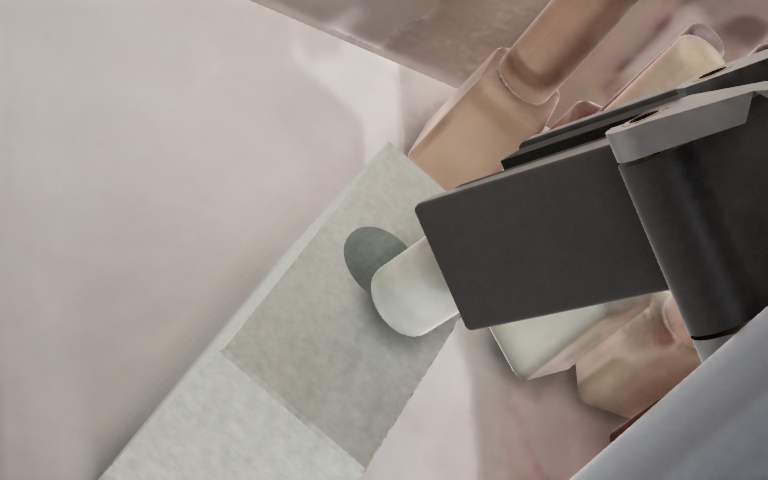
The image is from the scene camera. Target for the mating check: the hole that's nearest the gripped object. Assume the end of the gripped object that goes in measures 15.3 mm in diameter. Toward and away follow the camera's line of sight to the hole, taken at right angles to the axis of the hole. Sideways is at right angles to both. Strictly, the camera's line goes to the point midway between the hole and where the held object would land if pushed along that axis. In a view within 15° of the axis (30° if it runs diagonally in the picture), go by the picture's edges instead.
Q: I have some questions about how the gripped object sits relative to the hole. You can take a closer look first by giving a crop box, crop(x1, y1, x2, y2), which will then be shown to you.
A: crop(230, 190, 480, 440)
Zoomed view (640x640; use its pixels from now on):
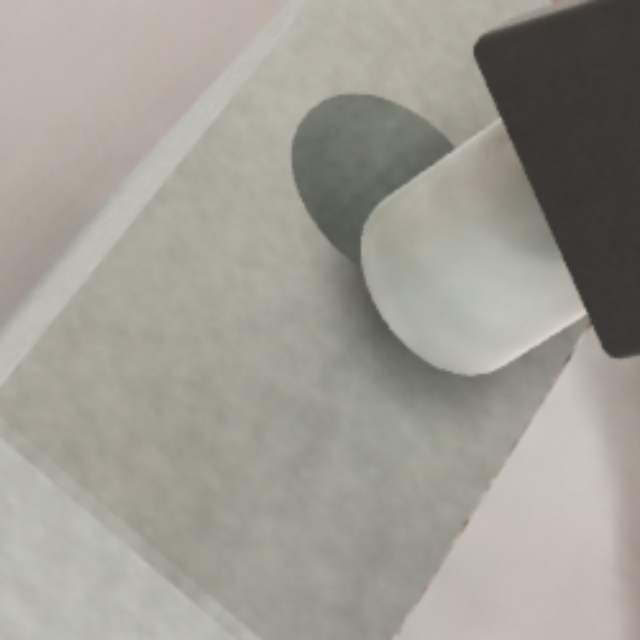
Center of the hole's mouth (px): [390, 190]
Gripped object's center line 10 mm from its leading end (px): [514, 234]
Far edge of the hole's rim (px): [446, 137]
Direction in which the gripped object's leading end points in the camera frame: [-0.59, 0.43, 0.68]
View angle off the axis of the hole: 47.6°
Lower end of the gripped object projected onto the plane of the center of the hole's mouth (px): [423, 297]

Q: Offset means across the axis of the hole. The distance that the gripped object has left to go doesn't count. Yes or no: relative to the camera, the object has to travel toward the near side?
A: No

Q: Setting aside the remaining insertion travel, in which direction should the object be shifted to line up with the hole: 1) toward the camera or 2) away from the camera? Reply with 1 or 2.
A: 2

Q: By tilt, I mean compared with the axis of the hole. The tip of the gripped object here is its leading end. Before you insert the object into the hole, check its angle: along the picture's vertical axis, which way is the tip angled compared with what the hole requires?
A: Up

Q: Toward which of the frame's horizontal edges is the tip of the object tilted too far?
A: Toward the top edge

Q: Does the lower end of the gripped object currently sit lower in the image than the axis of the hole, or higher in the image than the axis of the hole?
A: Lower

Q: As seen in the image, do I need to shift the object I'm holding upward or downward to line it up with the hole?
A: upward
